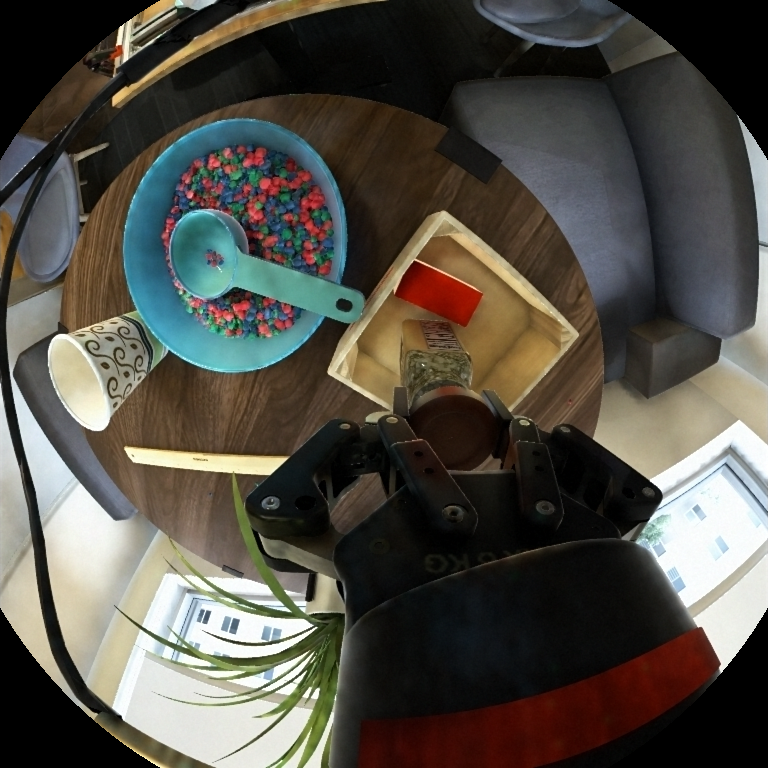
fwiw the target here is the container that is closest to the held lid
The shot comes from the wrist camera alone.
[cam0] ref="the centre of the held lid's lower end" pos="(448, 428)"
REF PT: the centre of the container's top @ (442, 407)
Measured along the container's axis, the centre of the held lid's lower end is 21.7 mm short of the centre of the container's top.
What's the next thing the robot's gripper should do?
Swing the held lid's tail end 7.6° away from the viewer, pivoting on its leading end. Shift the held lid 2.0 mm away from the viewer. Then push it straight on.
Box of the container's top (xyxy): [409, 378, 474, 434]
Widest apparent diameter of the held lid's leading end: 91 px
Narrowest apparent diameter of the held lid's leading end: 77 px
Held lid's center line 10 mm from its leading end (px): (451, 438)
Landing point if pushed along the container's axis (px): (442, 404)
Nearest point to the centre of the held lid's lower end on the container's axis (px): (448, 431)
